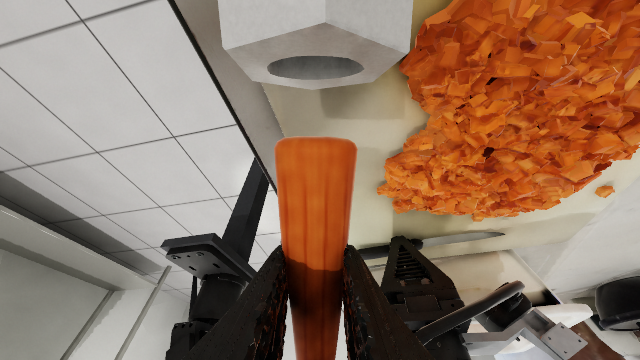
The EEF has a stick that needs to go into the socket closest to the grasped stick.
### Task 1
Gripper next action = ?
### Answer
It's lined up and straight, so slide it straight in.
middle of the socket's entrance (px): (316, 69)
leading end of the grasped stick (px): (314, 135)
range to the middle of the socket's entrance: 7.1 cm

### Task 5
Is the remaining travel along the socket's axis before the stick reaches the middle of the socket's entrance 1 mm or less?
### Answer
no
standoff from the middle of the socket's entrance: 20 mm
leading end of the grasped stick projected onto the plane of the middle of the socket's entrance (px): (313, 69)
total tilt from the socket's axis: 1°
